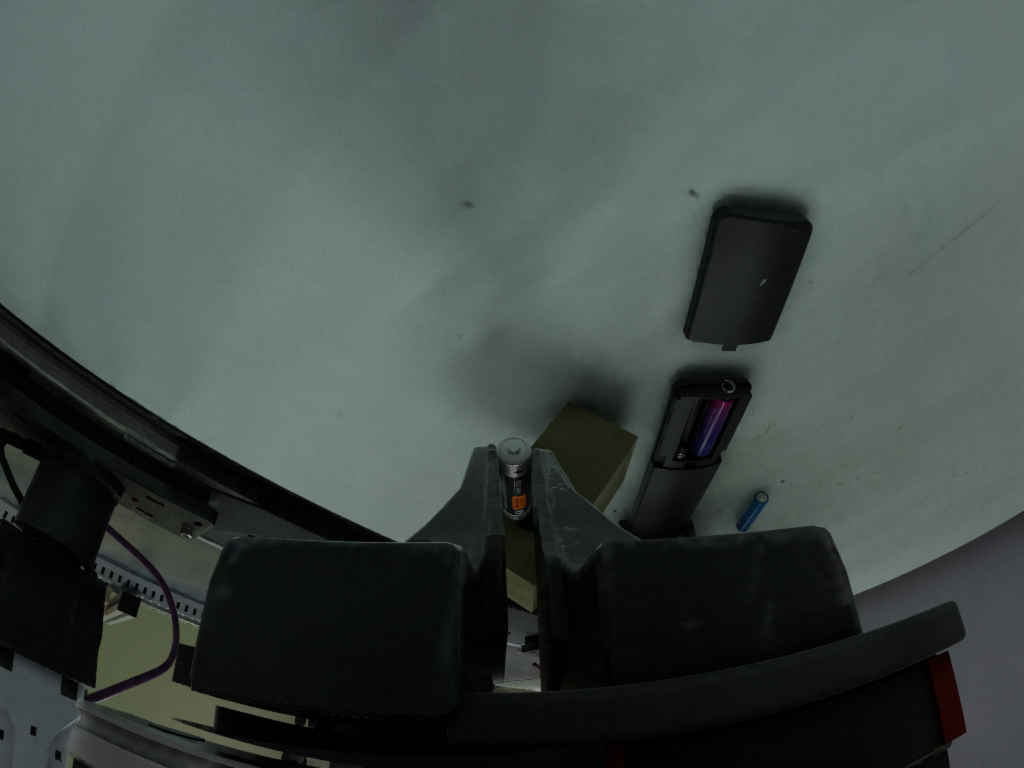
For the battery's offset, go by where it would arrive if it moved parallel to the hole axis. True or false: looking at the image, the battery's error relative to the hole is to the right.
False
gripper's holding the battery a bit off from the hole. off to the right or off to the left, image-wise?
to the left
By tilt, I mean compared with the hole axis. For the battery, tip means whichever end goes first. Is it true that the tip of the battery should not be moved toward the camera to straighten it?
No
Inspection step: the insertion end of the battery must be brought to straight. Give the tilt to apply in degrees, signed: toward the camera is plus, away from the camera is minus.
4°
